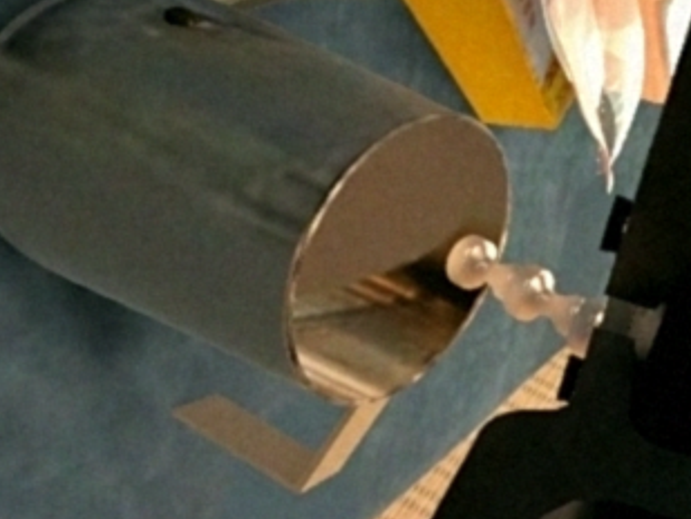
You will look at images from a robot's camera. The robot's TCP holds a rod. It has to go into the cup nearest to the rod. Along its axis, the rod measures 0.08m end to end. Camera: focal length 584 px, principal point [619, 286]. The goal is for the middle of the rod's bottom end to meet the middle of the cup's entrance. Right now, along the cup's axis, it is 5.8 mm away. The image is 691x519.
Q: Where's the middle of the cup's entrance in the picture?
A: [422, 265]

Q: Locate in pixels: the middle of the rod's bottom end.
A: [464, 258]

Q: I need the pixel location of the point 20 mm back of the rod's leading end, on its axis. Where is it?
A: [535, 295]

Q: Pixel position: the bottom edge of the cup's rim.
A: [354, 401]

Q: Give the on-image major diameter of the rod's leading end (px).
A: 53

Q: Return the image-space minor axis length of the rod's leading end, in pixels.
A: 33

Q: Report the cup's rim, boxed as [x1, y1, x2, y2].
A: [294, 121, 508, 399]

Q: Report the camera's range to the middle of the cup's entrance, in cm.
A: 13.1 cm

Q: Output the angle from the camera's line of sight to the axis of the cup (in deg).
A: 57

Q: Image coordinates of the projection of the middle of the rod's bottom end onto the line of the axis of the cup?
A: [444, 275]

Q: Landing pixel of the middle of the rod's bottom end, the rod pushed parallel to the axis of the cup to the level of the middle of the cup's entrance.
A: [443, 248]

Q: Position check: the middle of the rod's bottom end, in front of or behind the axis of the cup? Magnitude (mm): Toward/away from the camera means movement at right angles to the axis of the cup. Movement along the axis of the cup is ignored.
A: 4.3 mm behind

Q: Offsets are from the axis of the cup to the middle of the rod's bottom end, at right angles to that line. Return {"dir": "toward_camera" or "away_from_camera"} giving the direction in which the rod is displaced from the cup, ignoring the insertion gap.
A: {"dir": "away_from_camera"}

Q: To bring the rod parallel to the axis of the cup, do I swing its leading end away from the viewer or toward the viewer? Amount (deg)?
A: 7° toward

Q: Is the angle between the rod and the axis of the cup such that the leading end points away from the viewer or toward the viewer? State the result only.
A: Away

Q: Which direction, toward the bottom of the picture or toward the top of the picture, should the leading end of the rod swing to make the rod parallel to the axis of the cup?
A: Down

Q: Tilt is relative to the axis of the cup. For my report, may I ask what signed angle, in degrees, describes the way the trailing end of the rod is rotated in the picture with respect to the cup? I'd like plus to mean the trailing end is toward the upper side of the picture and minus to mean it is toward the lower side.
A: -3°
